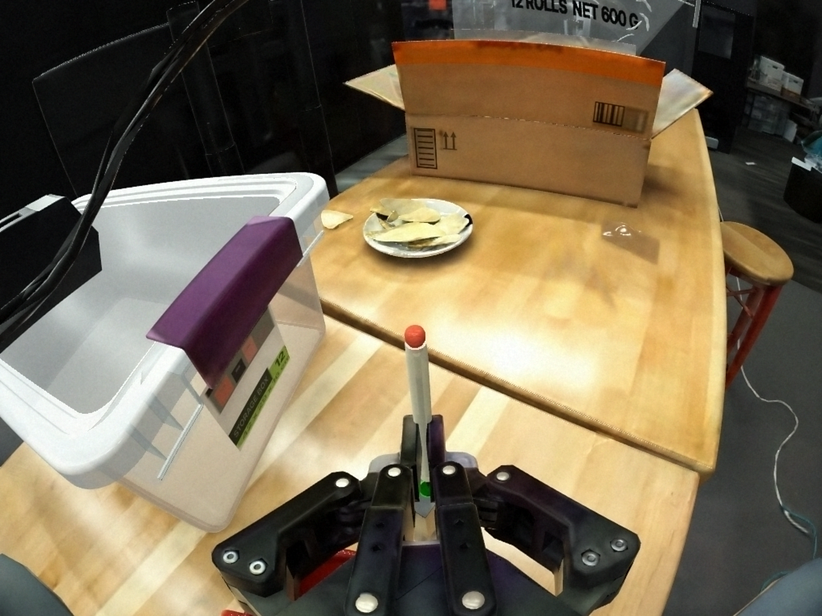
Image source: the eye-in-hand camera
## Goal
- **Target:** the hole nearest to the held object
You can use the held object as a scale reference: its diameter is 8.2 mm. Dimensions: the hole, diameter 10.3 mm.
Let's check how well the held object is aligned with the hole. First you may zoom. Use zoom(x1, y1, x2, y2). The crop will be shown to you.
zoom(390, 440, 490, 540)
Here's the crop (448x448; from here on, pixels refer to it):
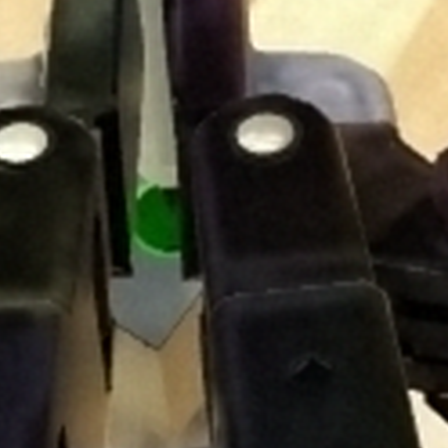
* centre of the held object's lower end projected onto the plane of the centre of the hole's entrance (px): (173, 216)
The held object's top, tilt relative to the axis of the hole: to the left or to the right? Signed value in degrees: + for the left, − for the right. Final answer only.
0
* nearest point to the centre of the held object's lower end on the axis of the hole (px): (170, 210)
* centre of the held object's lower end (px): (172, 210)
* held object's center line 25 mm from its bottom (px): (165, 125)
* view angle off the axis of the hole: 21 degrees
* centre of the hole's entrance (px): (171, 216)
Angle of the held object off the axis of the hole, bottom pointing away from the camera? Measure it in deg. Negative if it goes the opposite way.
-3
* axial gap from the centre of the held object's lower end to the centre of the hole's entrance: 2.3 mm
